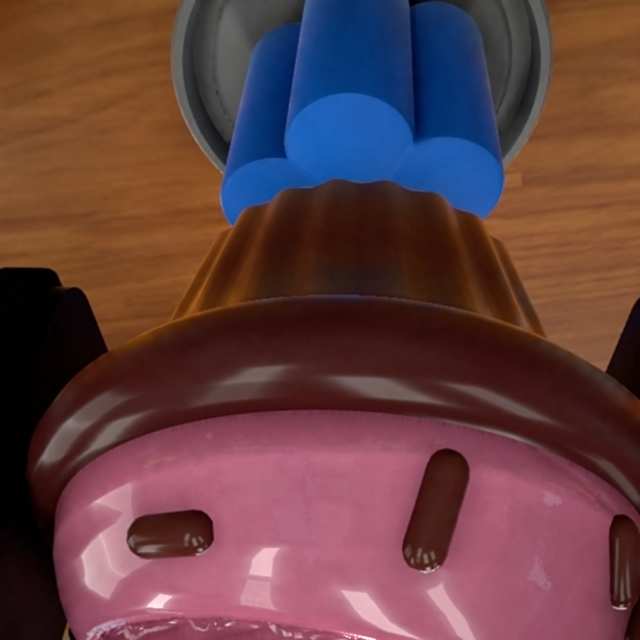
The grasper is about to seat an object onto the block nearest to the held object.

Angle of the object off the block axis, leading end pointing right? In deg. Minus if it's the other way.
0

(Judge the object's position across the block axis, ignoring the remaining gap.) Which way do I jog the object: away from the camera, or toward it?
away

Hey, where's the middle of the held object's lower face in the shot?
(358, 297)

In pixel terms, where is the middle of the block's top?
(361, 218)

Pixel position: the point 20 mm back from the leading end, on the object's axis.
(350, 463)

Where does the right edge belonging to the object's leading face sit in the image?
(517, 303)

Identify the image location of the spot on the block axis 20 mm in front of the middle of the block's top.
(357, 331)

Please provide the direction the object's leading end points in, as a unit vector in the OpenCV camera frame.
[0.07, -0.76, 0.65]

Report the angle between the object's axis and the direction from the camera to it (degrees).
48

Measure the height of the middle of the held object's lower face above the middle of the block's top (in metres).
0.0231

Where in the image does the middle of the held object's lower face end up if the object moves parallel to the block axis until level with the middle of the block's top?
(362, 162)

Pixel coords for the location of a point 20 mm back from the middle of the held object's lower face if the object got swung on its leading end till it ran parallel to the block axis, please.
(352, 463)
